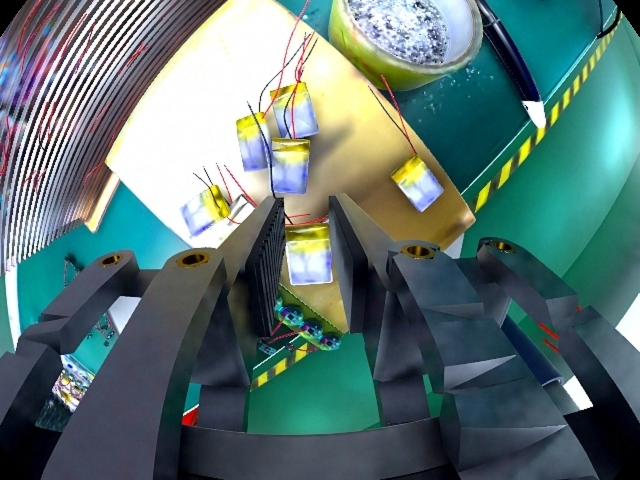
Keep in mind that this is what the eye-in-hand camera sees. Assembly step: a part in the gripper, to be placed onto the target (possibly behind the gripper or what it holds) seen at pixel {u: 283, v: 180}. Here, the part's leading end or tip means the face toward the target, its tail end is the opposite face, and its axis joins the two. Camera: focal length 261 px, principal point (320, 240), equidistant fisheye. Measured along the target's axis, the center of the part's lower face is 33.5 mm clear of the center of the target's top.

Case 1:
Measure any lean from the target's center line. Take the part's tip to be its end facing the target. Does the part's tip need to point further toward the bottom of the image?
Yes
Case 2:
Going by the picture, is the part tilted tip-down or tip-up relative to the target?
tip-up
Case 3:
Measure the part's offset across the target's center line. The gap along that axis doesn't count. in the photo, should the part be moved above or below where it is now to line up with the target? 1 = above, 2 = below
1
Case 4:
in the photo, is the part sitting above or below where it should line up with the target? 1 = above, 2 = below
2
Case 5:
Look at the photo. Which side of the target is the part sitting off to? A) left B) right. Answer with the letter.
B
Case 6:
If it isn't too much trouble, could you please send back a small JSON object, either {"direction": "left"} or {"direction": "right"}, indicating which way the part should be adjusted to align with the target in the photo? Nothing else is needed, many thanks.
{"direction": "left"}
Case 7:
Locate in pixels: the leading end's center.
(279, 201)
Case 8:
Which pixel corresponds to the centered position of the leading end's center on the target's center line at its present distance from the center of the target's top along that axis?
(276, 192)
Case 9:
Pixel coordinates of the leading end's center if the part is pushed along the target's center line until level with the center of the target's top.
(286, 187)
